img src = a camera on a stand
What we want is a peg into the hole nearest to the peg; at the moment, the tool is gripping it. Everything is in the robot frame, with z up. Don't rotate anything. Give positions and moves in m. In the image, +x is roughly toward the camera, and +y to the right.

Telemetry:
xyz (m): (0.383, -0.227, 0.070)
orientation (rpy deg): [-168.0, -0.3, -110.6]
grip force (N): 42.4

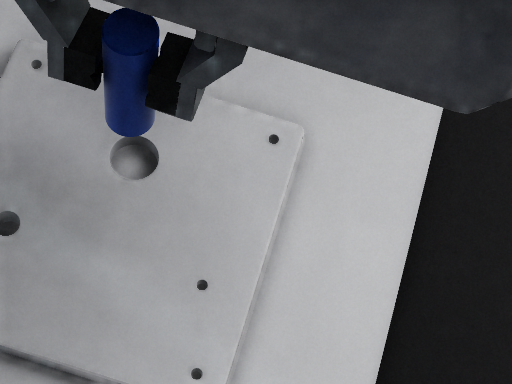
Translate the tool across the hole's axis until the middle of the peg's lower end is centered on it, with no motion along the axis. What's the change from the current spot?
(-0.001, 0.001, 0.000)
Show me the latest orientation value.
[-168.0, -0.3, -110.6]
